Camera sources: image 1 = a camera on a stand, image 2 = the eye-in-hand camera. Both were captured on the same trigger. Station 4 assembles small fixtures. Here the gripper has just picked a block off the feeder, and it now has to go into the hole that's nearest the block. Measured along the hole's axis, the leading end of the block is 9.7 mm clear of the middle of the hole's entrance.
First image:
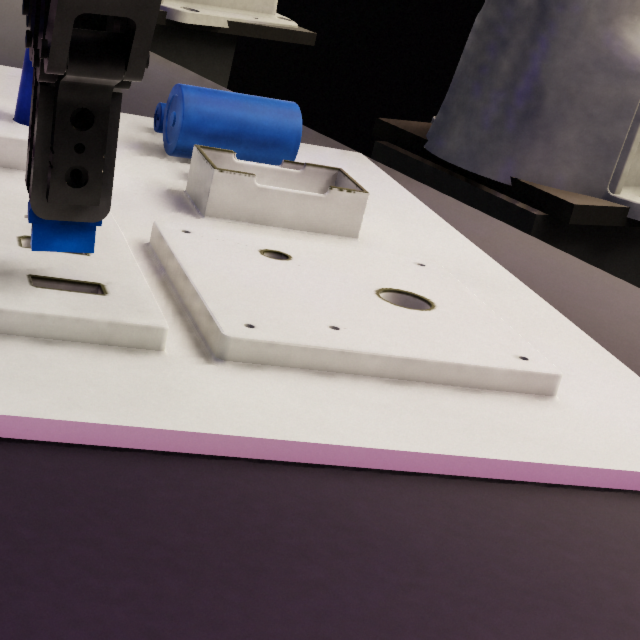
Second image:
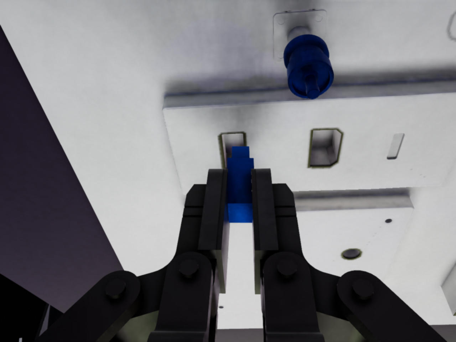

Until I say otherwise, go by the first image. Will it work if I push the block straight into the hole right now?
No. Swing the block's tail end 5° to the right, pivoting on its leading end. Move the block 0.33 cm to the right and 0.26 cm nearer to the camera. Then guide it straight in.

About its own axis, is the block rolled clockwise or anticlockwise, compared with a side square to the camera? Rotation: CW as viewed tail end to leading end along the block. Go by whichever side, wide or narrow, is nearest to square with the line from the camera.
Anticlockwise
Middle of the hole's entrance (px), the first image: [67, 284]
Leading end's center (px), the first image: [62, 248]
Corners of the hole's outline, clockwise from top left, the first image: [30, 275], [99, 284], [104, 294], [33, 285]
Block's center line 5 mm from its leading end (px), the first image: [63, 232]
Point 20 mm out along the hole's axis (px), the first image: [79, 219]
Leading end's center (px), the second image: [241, 164]
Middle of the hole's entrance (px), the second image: [233, 152]
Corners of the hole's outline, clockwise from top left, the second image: [221, 134], [243, 133], [245, 169], [225, 170]
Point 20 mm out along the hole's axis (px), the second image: [233, 189]
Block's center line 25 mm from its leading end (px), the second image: [241, 211]
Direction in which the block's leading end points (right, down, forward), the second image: [0.02, -0.65, 0.76]
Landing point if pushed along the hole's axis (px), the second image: [241, 147]
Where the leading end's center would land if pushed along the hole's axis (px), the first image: [56, 280]

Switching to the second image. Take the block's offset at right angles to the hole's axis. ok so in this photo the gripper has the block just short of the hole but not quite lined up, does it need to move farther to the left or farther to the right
farther to the left

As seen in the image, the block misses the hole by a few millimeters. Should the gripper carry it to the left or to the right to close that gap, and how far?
To the left, 3.0 mm
